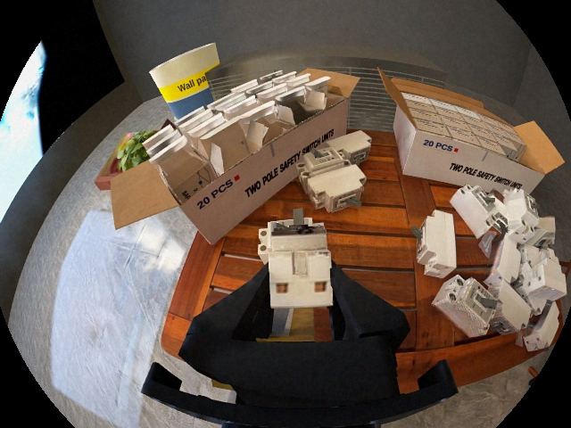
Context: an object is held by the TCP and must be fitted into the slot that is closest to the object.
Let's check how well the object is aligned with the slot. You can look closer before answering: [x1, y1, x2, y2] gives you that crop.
[140, 110, 440, 410]
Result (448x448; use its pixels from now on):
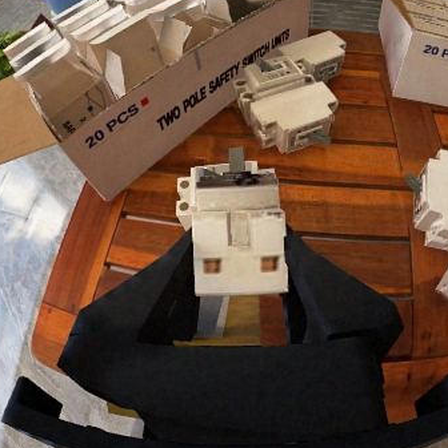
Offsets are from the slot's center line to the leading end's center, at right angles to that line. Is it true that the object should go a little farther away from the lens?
Yes
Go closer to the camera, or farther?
Farther.
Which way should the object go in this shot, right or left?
It should go left.
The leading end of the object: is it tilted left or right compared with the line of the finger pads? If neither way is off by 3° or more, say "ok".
ok
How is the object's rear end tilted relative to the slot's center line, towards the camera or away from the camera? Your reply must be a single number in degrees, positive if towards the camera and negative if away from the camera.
5
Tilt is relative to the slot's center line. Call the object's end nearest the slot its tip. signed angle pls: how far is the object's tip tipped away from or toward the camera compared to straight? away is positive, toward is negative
+5°
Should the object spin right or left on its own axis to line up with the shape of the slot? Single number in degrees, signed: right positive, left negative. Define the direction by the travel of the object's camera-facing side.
-1
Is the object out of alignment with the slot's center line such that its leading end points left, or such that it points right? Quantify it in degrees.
1° right
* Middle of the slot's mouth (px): (190, 304)
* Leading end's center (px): (243, 270)
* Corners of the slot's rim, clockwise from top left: (131, 326), (175, 287), (229, 288), (214, 330)
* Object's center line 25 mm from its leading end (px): (240, 222)
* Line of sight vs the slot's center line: 74°
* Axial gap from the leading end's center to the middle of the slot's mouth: 20.8 mm
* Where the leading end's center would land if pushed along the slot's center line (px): (244, 308)
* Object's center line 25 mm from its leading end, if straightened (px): (241, 222)
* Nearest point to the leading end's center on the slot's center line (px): (188, 268)
